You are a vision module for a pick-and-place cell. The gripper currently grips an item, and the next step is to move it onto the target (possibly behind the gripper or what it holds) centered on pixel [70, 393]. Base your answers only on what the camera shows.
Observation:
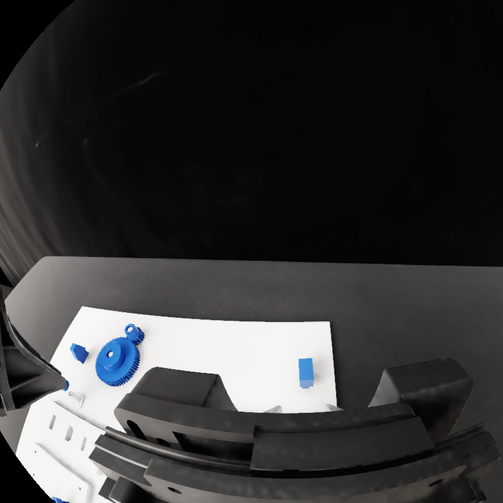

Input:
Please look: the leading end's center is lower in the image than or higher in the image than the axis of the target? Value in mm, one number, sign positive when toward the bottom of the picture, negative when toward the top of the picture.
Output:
-5
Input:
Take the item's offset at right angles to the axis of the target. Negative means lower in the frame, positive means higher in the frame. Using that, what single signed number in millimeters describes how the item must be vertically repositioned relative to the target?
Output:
-5 mm
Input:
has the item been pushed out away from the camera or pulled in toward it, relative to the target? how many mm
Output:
pushed out away from the camera, 8 mm
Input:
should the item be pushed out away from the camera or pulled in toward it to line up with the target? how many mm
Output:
pulled in toward the camera, 8 mm
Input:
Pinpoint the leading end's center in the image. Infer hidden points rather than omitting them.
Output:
[65, 385]
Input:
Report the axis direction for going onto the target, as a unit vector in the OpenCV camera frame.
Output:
[0.03, 0.79, 0.62]
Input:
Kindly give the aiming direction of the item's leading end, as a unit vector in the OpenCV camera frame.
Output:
[0.05, 0.73, 0.68]
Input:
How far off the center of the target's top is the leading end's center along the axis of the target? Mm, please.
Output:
5 mm
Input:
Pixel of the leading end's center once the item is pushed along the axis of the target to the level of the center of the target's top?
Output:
[68, 387]
